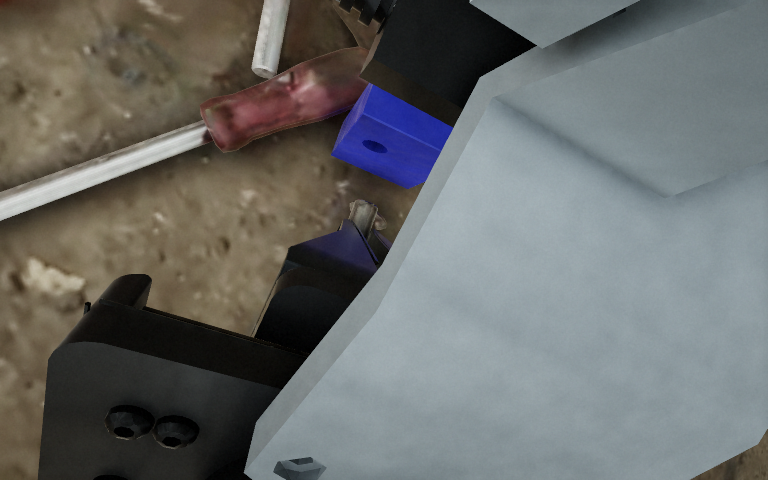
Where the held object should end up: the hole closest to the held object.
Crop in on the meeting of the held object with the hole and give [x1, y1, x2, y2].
[310, 120, 460, 270]
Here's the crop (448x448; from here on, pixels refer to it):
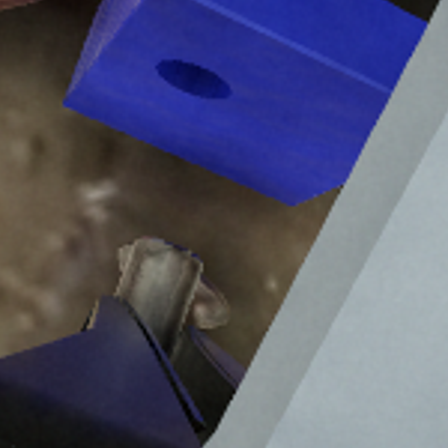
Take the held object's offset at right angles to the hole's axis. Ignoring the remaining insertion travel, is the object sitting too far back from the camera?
No.
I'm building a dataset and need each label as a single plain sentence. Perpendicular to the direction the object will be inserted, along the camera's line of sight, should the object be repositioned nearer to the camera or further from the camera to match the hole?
It should be repositioned further from the camera.
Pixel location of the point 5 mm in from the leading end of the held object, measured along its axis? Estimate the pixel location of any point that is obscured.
[158, 283]
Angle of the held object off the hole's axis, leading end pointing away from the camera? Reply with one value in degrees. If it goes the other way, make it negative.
0.4
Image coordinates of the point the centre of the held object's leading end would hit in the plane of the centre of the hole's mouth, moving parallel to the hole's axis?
[234, 68]
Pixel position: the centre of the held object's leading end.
[170, 250]
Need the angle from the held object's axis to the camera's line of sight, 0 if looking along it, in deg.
76.5
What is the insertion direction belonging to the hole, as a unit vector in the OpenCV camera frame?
[0.32, -0.94, 0.15]
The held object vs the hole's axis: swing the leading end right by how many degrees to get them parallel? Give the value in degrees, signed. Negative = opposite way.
-0.6
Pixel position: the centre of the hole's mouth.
[194, 80]
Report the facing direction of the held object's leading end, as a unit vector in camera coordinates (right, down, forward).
[0.32, -0.93, 0.16]
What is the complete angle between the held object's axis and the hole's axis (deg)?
0.7
